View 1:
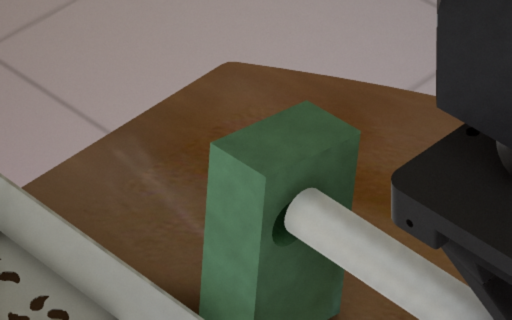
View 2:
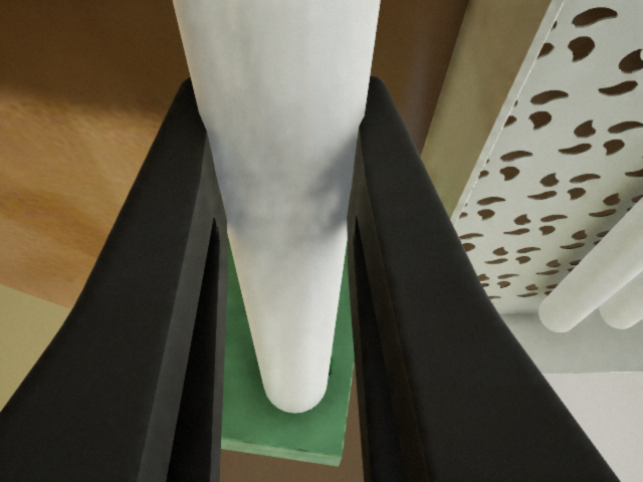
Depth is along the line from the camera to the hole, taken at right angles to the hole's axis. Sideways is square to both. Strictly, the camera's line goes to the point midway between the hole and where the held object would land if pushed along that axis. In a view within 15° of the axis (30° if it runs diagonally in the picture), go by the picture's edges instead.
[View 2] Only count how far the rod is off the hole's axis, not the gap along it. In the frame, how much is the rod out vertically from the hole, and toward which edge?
6.8 mm, toward the bottom edge
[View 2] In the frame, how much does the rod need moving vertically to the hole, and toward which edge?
6.8 mm, toward the top edge
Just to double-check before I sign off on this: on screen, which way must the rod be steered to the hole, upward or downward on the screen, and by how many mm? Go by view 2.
Upward, 6.8 mm
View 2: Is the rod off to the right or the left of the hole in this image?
The left
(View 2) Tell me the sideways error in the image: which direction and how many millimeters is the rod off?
Left, 1.4 mm
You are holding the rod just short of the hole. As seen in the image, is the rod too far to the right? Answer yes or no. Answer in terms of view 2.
No
